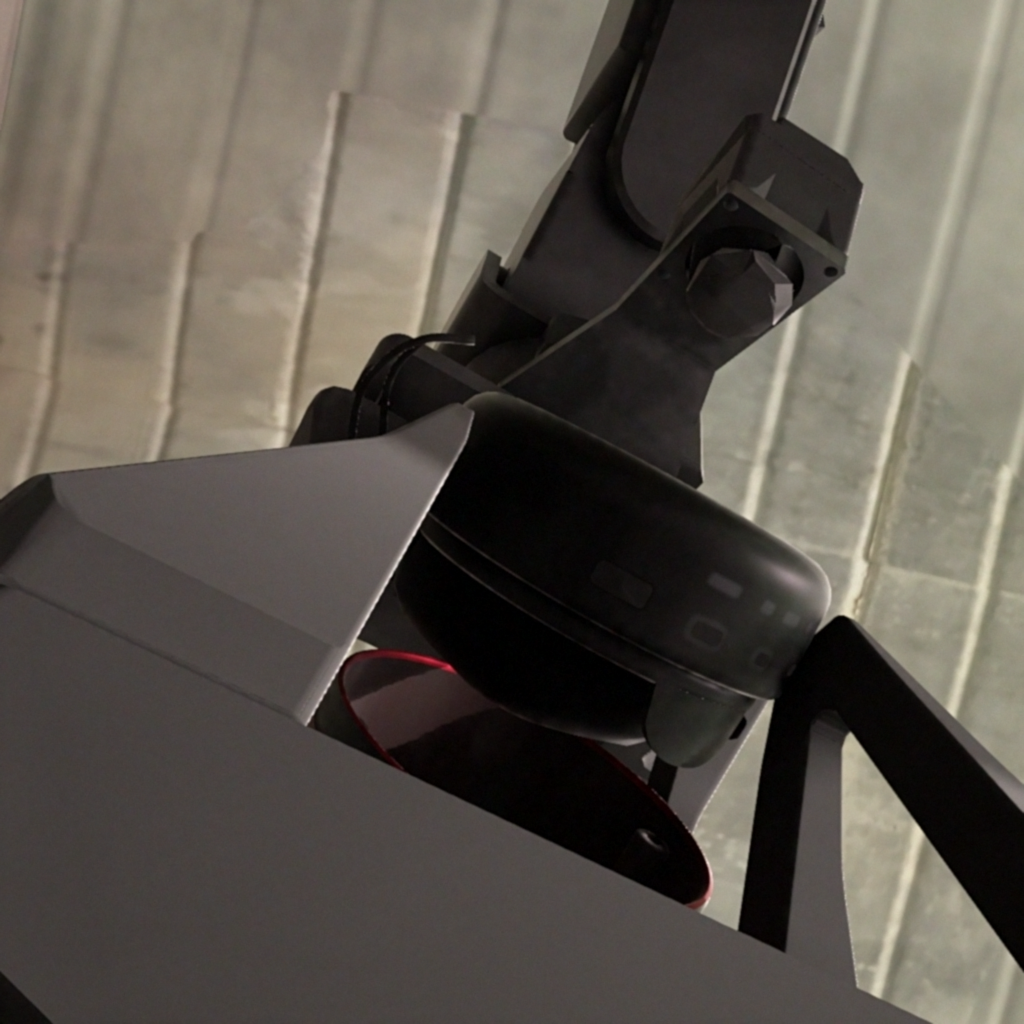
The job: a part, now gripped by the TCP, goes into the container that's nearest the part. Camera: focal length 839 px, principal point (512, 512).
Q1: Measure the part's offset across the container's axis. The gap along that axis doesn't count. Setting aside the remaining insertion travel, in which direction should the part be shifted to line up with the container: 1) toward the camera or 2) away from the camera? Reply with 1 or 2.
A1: 1
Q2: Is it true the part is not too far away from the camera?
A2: No
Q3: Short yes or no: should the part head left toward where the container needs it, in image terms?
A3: No
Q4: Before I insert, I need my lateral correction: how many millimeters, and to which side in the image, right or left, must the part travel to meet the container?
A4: 8.6 mm, right
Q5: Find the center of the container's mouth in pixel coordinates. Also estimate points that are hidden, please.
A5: (526, 760)
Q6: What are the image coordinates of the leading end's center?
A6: (507, 685)
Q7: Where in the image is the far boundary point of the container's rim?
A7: (548, 712)
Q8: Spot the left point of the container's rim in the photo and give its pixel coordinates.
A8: (357, 656)
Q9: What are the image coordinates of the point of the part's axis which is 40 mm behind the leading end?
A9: (625, 474)
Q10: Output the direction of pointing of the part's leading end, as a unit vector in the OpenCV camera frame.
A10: [-0.48, 0.87, 0.08]
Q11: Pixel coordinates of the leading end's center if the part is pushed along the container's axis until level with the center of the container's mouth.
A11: (489, 718)
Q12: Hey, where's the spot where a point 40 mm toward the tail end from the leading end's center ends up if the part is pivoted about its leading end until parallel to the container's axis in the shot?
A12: (626, 475)
